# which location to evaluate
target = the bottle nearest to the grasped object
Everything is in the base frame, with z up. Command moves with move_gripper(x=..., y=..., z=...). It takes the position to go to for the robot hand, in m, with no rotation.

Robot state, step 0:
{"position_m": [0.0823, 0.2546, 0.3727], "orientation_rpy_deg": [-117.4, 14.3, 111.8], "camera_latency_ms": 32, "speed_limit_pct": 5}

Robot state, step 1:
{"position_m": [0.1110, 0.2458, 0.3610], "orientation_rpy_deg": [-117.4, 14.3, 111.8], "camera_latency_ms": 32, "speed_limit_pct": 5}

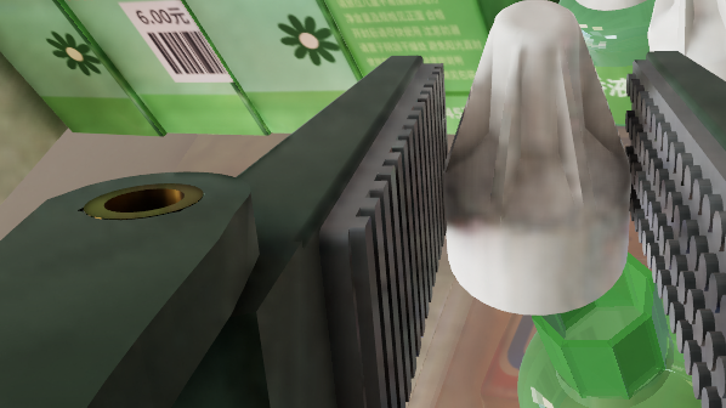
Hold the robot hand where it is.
move_gripper(x=0.1110, y=0.2458, z=0.3610)
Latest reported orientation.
[-117.4, 14.3, 111.8]
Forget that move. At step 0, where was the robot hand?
[0.0823, 0.2546, 0.3727]
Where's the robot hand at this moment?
[0.1110, 0.2458, 0.3610]
